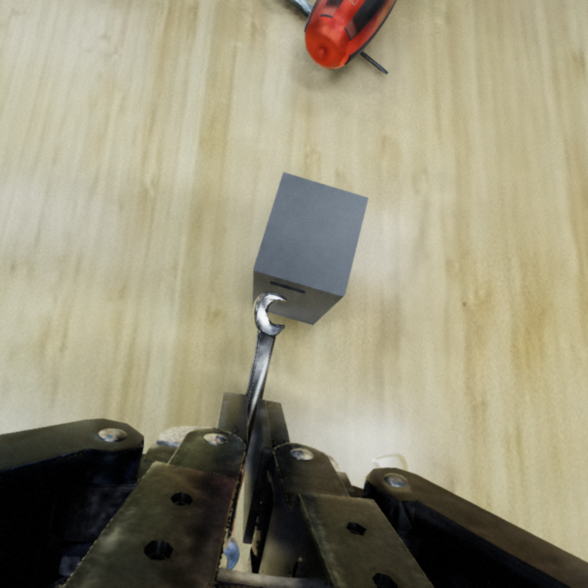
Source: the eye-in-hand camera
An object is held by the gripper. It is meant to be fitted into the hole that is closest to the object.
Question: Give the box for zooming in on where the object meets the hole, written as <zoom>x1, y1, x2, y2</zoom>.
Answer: <zoom>160, 240, 350, 430</zoom>
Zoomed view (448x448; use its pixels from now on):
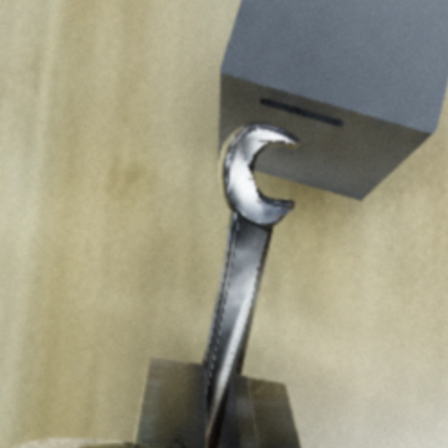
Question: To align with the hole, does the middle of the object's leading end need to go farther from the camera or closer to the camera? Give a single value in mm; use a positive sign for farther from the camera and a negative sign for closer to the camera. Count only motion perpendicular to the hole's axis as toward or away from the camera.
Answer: 3
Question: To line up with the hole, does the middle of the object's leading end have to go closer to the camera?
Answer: No
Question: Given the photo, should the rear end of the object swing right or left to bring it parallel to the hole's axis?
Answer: Left
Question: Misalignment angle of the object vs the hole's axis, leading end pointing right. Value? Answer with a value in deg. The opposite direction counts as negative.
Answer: -4.0
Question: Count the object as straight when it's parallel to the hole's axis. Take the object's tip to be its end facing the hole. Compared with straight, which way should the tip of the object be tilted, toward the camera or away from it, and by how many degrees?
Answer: Away from the camera, 14.7°
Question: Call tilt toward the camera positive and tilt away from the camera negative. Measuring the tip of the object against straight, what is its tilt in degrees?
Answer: +14.7°
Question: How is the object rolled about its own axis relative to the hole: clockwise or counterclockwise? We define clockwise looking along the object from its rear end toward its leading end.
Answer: Clockwise
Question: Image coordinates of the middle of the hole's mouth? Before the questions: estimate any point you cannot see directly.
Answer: (302, 112)
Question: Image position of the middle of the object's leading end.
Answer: (271, 124)
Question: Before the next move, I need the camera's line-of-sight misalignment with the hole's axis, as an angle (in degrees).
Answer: 75.1
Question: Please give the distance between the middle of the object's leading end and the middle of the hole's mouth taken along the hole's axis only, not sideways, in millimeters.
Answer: 3
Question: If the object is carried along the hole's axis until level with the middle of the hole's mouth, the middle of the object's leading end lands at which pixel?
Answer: (279, 99)
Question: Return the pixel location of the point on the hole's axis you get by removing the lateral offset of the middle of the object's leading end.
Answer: (295, 136)
